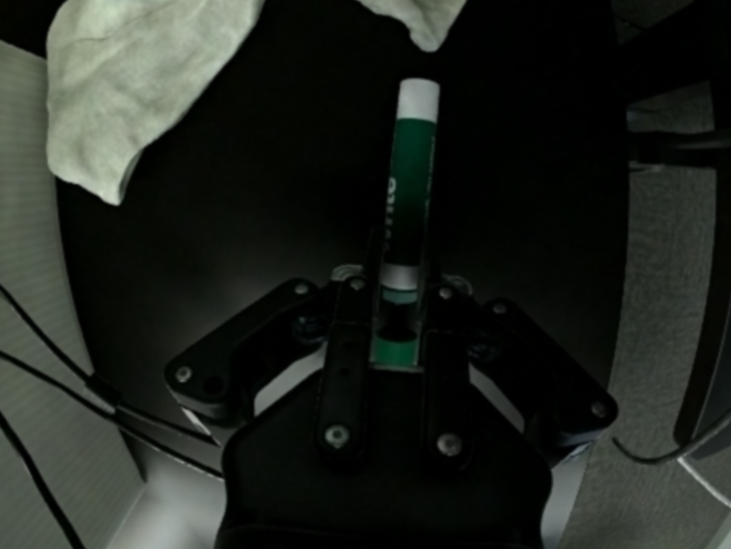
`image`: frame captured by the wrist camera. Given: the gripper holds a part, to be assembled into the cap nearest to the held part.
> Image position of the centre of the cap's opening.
[396, 334]
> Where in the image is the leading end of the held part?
[398, 305]
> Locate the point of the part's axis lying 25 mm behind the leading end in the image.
[403, 253]
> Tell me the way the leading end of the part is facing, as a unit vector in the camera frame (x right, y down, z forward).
[-0.10, 0.98, 0.14]
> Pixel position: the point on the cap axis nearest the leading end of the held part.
[399, 304]
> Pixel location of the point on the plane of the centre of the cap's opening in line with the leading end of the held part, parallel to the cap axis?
[396, 334]
